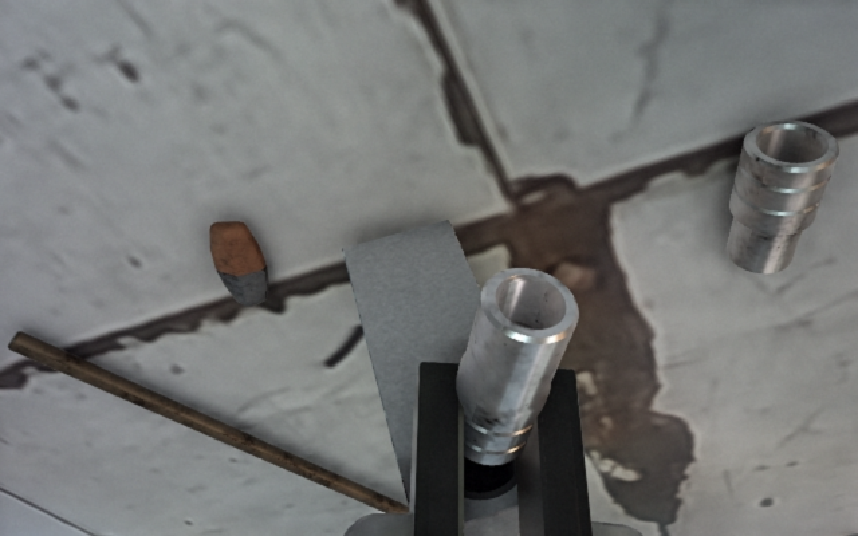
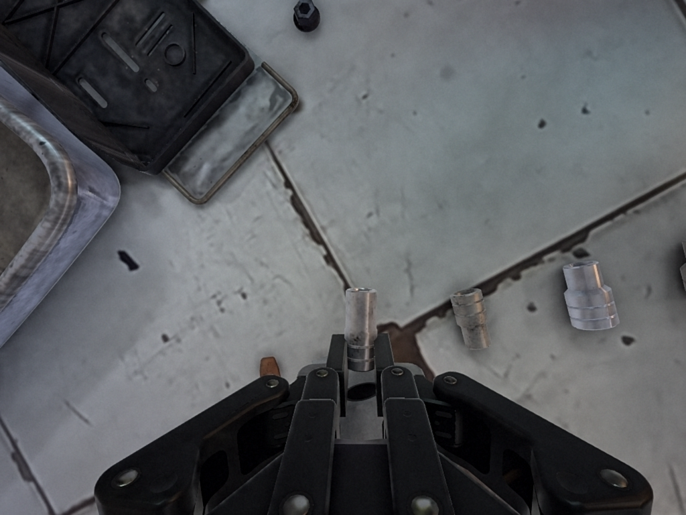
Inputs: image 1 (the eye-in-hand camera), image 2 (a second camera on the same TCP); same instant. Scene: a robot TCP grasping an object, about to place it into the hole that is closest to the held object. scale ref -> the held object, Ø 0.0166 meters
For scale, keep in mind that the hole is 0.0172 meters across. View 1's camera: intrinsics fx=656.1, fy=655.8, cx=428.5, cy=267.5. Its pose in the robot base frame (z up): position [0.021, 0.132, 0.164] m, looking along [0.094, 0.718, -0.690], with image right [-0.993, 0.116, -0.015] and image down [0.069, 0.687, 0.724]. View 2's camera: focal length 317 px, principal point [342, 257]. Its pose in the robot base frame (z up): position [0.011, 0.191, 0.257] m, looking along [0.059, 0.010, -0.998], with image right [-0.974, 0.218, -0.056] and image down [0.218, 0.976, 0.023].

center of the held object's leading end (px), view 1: [486, 428]
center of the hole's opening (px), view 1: [479, 454]
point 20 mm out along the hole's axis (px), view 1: [473, 404]
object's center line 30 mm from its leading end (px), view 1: [518, 336]
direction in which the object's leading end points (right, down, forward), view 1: [-0.11, 0.68, 0.72]
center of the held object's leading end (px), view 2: [360, 366]
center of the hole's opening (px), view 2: [362, 391]
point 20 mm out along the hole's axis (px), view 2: [353, 353]
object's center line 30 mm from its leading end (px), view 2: [361, 307]
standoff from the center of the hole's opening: 13 mm
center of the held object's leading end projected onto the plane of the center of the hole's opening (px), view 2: [366, 391]
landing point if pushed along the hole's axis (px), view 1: [489, 460]

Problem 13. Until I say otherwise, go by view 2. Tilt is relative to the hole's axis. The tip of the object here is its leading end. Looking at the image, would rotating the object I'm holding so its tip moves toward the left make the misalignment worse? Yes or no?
Yes

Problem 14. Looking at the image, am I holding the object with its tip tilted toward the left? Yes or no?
Yes

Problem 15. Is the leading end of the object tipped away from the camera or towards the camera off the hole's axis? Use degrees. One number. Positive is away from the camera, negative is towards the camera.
1

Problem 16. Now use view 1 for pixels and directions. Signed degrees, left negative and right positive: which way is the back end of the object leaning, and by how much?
+13°

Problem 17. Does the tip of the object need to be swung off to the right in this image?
Yes.
